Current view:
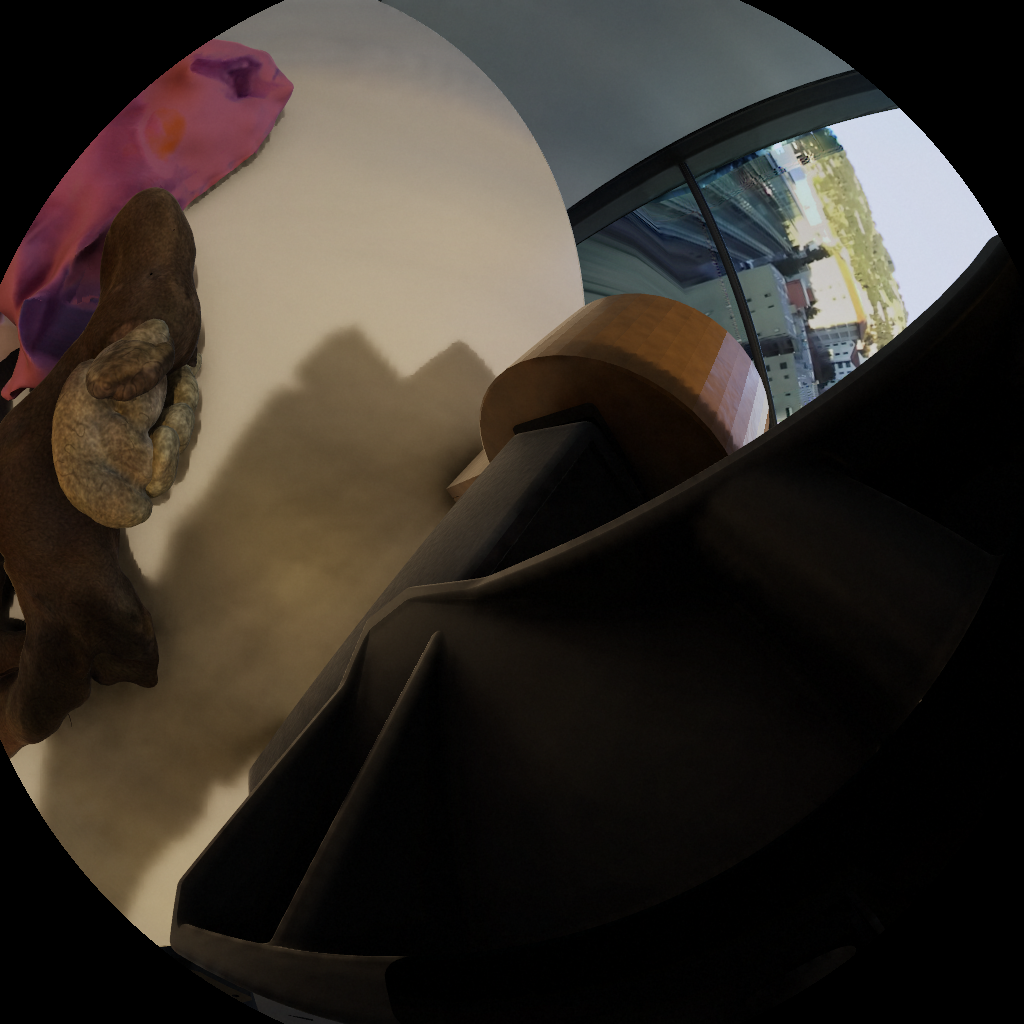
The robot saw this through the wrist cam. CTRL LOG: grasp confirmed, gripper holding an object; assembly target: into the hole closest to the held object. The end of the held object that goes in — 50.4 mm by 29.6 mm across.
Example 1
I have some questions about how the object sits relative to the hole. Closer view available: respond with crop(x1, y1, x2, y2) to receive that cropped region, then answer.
crop(470, 280, 830, 640)
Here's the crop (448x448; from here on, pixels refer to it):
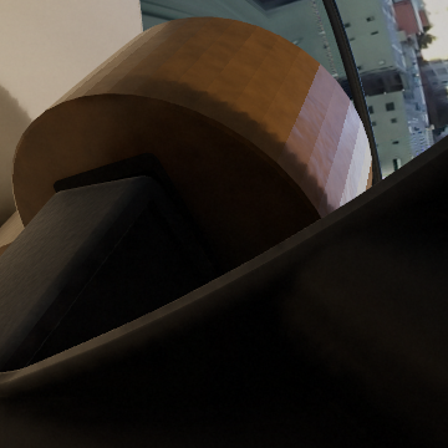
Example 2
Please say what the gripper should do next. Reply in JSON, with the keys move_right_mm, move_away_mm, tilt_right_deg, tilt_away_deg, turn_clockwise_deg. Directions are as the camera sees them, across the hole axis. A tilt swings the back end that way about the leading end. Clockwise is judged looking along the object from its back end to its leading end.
{"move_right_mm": 0.0, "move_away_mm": 12.1, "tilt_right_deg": 0, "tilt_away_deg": -6, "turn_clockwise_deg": -1}
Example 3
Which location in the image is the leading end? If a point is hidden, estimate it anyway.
(162, 257)
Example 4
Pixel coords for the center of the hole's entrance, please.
(158, 262)
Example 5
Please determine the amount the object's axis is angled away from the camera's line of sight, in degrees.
59
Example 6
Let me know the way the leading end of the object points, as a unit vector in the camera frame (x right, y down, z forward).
[0.58, -0.74, 0.34]
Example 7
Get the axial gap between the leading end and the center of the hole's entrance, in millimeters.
6.8
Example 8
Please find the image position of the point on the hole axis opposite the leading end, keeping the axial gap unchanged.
(146, 281)
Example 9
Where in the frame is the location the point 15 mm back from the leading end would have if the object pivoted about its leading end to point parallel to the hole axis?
(130, 304)
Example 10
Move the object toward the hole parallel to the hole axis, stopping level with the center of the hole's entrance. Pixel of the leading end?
(174, 238)
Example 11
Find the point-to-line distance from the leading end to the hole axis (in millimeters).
12.1
